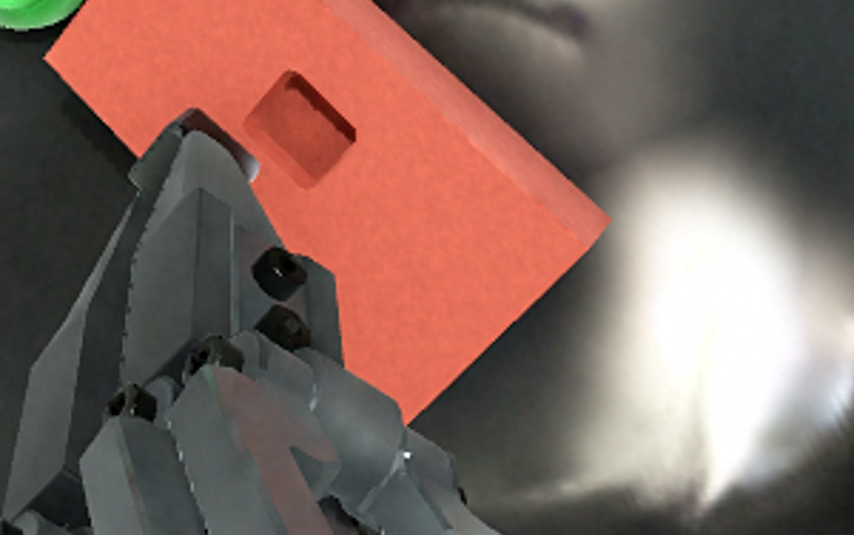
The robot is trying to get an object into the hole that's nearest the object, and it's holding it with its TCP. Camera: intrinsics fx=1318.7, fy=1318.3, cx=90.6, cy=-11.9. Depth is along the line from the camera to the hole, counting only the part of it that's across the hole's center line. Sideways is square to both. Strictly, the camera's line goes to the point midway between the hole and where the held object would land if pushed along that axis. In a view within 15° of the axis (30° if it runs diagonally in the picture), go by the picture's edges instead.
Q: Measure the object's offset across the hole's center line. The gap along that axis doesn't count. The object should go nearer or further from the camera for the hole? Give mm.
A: Nearer, 5 mm.
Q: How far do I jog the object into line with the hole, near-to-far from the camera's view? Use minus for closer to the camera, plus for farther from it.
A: -5 mm
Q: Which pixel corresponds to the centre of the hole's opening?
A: (298, 129)
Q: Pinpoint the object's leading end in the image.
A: (207, 159)
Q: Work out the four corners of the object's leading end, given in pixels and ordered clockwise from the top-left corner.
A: (195, 100), (267, 163), (219, 218), (150, 156)
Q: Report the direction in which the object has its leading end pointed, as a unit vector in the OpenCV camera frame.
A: [0.40, -0.17, 0.90]
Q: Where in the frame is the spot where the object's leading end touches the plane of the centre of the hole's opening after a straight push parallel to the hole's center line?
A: (273, 135)
